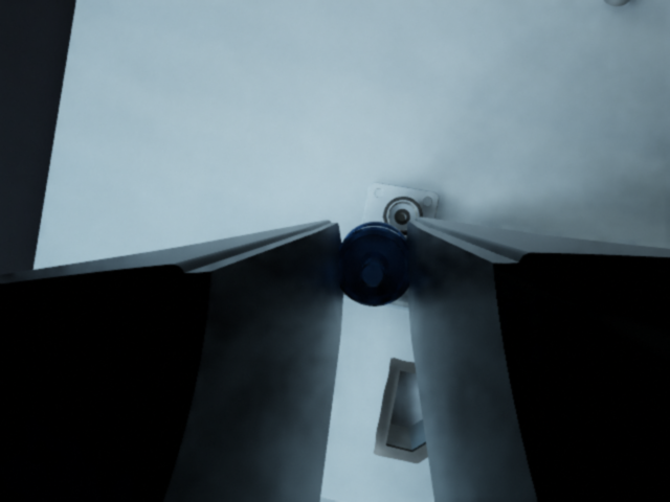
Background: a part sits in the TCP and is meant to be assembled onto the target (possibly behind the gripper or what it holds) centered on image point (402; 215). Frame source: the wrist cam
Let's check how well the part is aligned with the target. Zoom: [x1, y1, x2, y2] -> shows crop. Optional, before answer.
[290, 150, 490, 350]
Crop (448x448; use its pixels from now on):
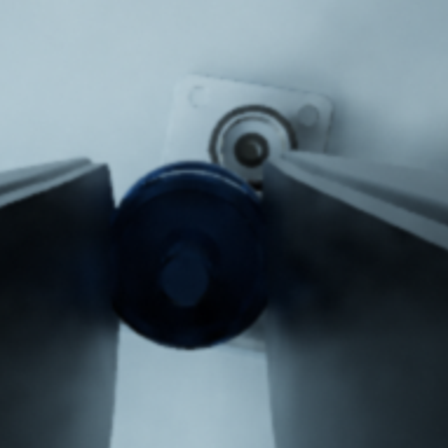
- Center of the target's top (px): (253, 148)
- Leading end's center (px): (191, 238)
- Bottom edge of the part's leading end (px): (191, 315)
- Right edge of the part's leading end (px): (271, 238)
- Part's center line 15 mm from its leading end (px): (187, 263)
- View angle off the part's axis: 7 deg
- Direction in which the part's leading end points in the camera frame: [0.13, -0.10, 0.99]

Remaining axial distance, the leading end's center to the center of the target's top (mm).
Can't tell exactly from nearly end-on: probably 2 to 13 mm. A look from the side would settle it.
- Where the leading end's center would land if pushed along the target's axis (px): (191, 236)
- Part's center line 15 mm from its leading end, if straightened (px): (190, 243)

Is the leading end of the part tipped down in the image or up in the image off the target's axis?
Up

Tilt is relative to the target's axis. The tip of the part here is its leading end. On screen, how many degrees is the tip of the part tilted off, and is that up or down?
5°, up

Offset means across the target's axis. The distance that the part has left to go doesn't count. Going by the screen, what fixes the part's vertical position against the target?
Bring it higher

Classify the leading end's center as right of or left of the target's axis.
Left
